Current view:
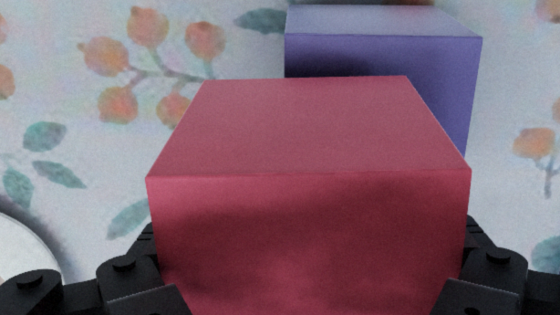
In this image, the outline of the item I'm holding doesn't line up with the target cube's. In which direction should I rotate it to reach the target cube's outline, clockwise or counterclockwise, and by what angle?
Clockwise, 3°.

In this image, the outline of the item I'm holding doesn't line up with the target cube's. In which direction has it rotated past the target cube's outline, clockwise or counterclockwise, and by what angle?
Counterclockwise, 3°.

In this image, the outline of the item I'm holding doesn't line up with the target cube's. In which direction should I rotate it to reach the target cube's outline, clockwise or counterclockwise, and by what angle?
Clockwise, 3°.

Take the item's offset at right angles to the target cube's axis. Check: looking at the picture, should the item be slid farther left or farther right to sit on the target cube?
Farther right

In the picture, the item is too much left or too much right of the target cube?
Too much left

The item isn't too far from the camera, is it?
Yes, it is.

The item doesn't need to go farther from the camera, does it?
No, it doesn't.

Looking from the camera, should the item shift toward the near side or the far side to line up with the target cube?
Near side
